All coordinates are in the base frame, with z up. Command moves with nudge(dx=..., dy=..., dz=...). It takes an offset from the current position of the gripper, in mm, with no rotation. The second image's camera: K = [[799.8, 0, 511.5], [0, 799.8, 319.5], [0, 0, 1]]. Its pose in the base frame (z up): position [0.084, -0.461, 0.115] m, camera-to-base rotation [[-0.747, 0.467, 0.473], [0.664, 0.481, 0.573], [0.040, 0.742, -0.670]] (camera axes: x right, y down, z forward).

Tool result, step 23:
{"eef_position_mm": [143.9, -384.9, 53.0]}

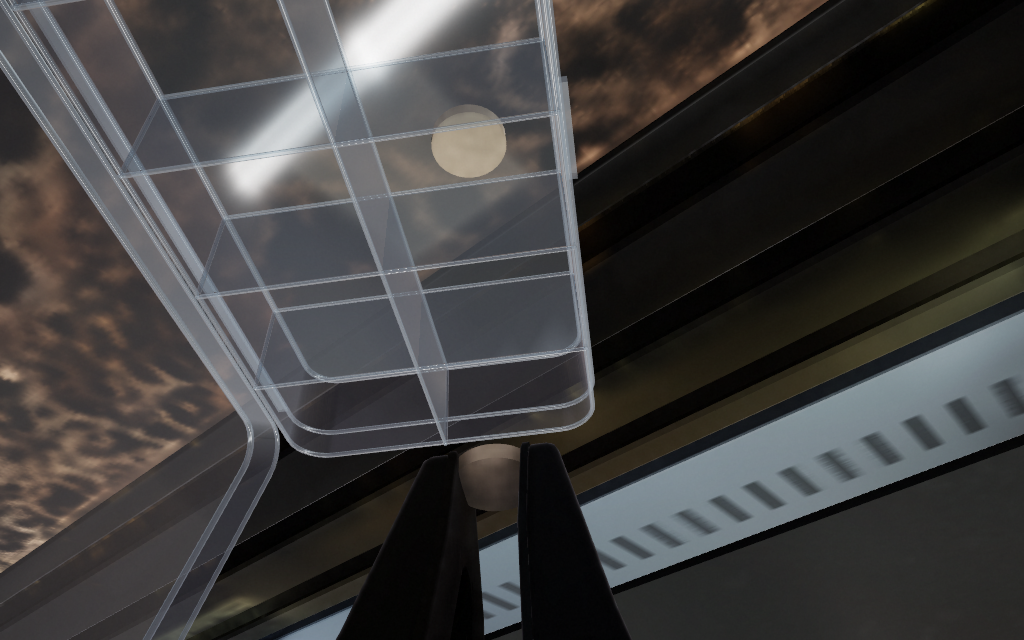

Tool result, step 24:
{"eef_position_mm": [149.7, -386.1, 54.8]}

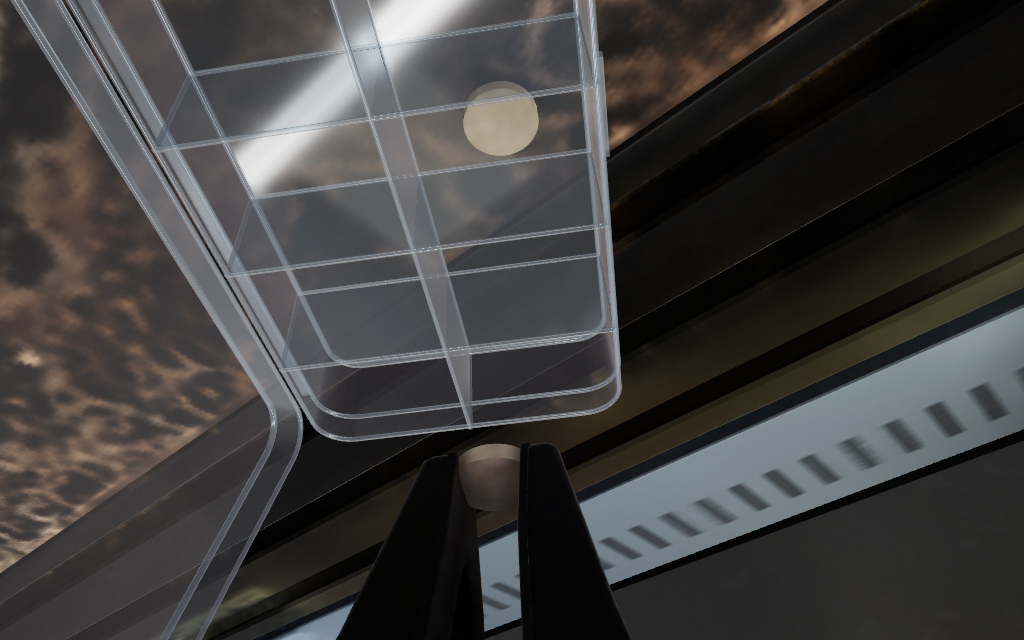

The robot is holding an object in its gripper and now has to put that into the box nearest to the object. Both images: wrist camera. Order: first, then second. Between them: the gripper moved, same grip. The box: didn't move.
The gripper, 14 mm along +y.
nudge(dx=0.0, dy=14.0, dz=0.0)
